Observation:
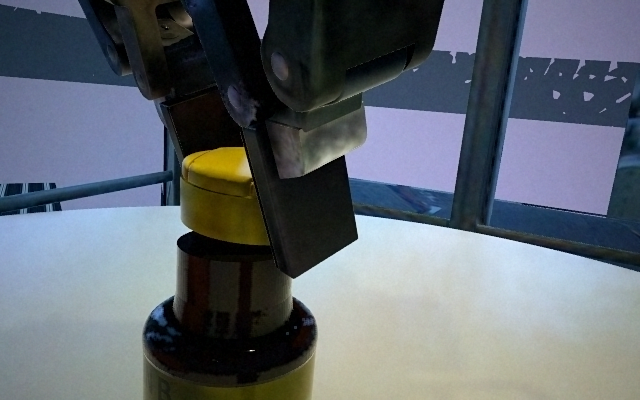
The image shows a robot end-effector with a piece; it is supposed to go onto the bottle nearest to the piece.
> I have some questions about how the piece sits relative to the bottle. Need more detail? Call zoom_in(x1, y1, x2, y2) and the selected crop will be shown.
zoom_in(110, 90, 410, 390)
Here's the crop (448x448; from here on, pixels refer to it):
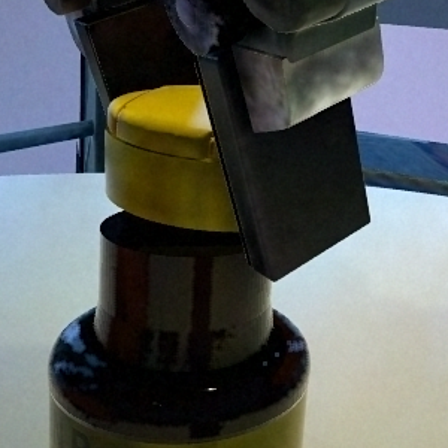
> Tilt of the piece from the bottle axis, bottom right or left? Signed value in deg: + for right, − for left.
-2
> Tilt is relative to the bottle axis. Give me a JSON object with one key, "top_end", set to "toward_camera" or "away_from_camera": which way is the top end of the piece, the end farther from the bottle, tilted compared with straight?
{"top_end": "toward_camera"}
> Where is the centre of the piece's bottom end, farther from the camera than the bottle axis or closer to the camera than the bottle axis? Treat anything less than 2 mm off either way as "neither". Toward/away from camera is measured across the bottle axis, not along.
neither
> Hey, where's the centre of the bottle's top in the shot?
(189, 227)
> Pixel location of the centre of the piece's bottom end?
(216, 192)
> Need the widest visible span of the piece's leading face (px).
219
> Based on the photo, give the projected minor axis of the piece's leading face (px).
67
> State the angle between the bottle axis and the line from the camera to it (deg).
72
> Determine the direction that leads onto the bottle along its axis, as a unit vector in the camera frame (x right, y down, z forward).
[-0.08, 0.97, 0.21]
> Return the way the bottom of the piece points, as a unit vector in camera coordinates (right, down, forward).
[-0.12, 0.96, 0.26]
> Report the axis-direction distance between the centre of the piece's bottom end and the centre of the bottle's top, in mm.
7.2
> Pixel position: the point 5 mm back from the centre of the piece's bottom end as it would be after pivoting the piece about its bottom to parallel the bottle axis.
(218, 166)
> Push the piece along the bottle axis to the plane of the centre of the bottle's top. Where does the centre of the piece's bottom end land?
(214, 229)
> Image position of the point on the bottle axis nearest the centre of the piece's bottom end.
(191, 190)
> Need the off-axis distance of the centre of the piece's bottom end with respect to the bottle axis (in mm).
4.7
